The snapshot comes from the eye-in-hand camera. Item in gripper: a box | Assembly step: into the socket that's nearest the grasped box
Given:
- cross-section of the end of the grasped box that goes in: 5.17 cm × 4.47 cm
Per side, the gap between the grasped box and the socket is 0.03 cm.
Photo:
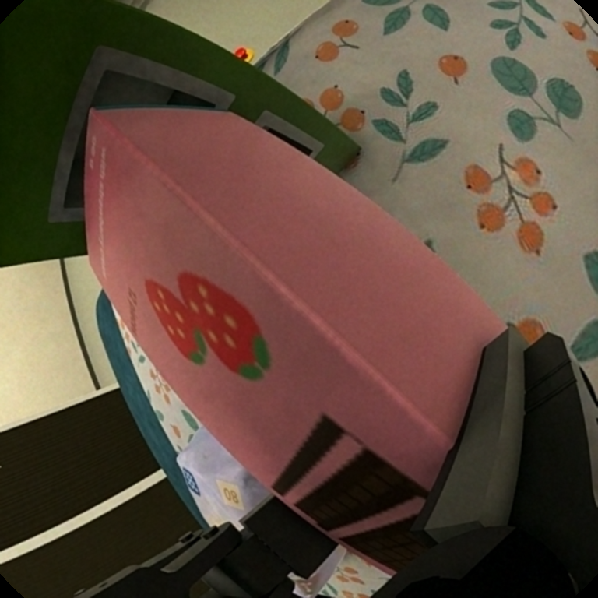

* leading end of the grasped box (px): (149, 182)
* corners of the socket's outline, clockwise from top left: (105, 68), (217, 104), (159, 208), (62, 209)
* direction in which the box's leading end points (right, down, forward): [-0.71, -0.67, 0.20]
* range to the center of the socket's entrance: 11.0 cm
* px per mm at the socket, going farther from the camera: 2.1
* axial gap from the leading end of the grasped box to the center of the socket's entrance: 20.1 mm
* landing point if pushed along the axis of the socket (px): (133, 152)
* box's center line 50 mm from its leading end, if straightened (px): (225, 309)
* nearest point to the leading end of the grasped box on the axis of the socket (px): (150, 181)
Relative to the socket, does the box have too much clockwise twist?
No.
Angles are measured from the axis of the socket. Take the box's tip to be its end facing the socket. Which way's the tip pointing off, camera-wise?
Away from the camera.
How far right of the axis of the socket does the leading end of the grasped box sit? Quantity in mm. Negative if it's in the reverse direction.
-0.5
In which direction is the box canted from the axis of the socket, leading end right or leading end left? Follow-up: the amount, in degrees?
left, 9.1 degrees
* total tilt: 9.3 degrees
